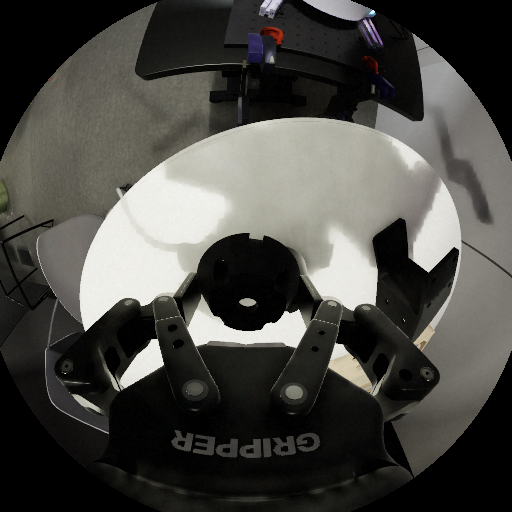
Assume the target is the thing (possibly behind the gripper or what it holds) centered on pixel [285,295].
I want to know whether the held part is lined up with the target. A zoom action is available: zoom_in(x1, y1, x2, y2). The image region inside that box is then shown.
zoom_in(140, 160, 350, 370)
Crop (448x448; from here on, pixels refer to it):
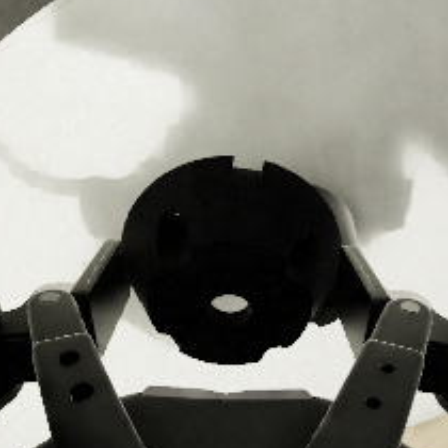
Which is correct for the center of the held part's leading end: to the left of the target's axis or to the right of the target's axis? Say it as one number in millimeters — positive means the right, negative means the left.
-25.1
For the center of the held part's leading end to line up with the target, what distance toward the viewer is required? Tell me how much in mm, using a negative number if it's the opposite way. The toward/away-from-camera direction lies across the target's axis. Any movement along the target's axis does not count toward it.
-34.5
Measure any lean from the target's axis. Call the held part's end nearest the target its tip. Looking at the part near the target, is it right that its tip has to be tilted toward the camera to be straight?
Yes
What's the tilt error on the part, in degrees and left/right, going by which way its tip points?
5° right
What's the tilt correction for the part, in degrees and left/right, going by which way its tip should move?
5° left
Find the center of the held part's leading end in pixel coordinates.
[230, 261]
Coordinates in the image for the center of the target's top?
[310, 289]
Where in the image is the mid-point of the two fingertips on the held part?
[230, 259]
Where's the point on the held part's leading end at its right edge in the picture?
[340, 236]
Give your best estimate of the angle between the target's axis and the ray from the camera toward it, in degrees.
42 deg
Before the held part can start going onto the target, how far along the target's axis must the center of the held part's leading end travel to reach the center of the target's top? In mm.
14.9 mm
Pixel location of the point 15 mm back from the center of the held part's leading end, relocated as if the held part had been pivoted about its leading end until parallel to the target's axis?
[234, 290]
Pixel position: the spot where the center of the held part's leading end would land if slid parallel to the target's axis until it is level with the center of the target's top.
[227, 238]
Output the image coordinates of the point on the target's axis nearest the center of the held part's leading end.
[319, 314]
